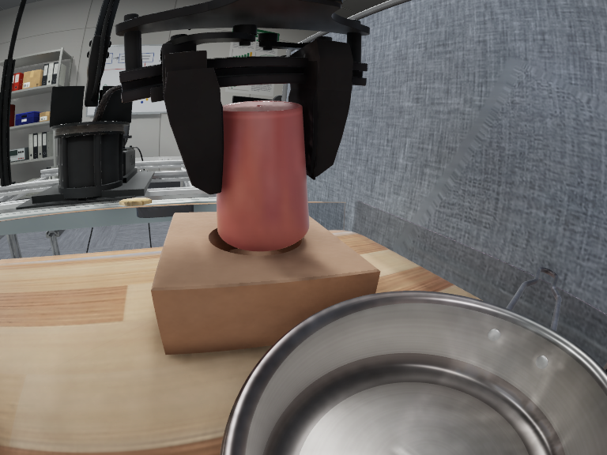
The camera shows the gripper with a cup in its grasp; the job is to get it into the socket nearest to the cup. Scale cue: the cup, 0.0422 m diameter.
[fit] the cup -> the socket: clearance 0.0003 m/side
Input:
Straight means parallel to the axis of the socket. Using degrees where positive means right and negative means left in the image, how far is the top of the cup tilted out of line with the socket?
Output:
-5°
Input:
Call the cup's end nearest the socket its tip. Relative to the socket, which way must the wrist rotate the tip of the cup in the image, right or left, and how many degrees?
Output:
Left, 5 degrees
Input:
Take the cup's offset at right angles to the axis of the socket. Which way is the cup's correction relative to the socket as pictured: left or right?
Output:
Left
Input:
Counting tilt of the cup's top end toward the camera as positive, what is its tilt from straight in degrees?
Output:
14°
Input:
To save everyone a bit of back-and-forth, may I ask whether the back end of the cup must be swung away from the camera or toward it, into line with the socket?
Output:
Away
